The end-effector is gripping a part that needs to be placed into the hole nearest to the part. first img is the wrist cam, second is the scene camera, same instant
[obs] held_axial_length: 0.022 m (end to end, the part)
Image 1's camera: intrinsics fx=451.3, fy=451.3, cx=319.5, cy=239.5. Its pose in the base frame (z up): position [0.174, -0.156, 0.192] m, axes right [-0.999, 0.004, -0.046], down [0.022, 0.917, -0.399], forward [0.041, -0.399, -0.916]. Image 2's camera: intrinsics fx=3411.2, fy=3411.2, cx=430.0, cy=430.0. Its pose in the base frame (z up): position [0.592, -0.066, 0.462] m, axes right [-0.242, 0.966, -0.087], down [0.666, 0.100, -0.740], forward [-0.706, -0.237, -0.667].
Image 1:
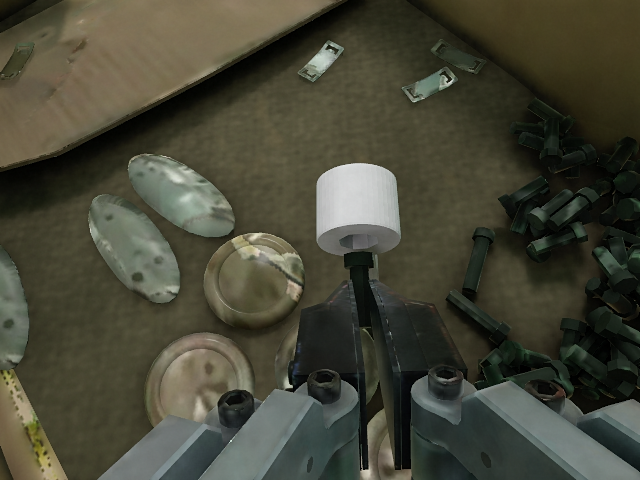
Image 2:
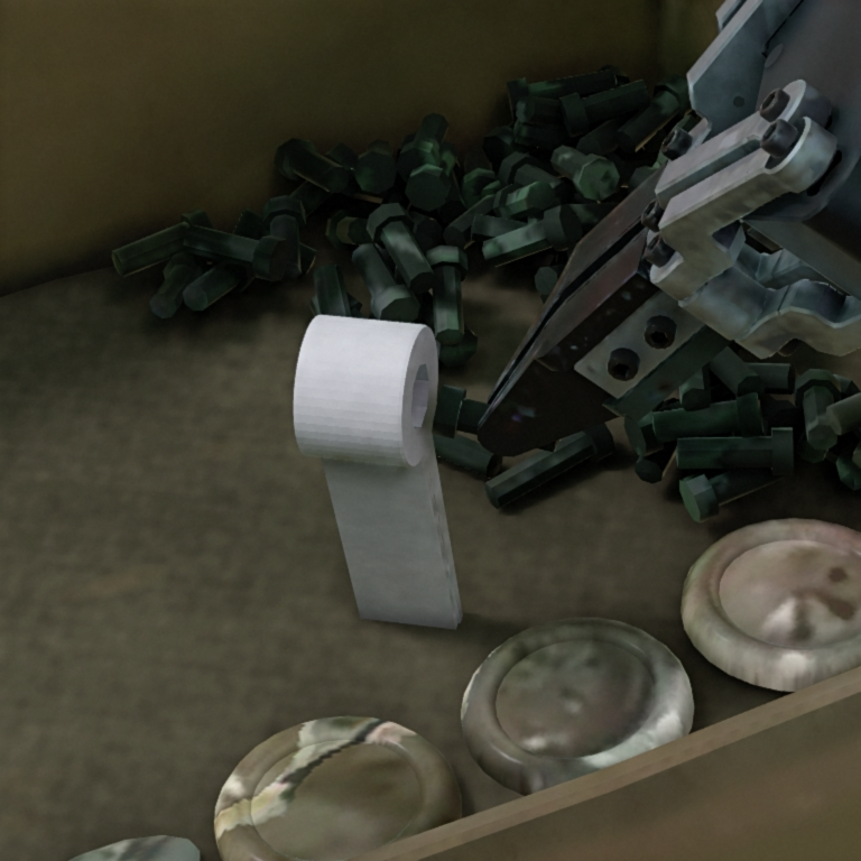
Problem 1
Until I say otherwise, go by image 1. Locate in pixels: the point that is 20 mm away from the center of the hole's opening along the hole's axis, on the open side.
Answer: (361, 307)
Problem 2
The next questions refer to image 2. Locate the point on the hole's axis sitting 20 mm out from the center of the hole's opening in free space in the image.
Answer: (531, 407)
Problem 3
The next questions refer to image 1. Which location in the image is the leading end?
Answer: (358, 254)
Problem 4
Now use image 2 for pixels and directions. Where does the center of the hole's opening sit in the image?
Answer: (420, 396)
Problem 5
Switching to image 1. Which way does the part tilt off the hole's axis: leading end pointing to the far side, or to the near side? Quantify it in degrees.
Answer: 10° to the near side
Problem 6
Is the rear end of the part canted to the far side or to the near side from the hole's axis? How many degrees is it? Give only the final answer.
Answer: 10° to the far side
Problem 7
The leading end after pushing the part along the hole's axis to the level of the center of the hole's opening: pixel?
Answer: (358, 245)
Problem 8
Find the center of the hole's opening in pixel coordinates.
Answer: (358, 241)
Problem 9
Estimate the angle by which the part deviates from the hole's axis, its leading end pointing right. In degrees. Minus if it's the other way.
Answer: -1
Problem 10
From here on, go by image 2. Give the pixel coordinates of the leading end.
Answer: (438, 409)
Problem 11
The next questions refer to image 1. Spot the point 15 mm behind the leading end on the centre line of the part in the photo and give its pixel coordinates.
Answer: (361, 304)
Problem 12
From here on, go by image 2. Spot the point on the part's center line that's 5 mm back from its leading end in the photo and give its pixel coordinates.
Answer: (465, 415)
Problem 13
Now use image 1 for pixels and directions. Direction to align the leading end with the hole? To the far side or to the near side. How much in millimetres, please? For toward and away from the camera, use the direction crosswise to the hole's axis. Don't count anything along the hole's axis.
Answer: 3 mm to the near side
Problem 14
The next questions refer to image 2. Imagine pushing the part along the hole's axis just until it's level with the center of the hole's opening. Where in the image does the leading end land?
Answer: (421, 407)
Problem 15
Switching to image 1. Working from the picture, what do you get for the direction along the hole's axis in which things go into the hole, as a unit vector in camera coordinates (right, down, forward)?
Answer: [0.00, -0.92, 0.40]
